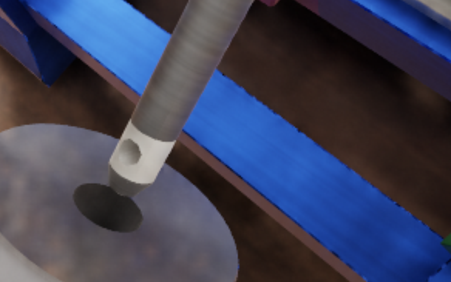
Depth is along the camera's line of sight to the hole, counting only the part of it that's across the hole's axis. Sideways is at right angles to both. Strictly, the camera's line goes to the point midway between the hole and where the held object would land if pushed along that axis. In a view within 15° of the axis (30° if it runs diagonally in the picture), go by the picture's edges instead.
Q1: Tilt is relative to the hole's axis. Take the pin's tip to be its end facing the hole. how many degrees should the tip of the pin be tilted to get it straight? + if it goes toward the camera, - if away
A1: -2°
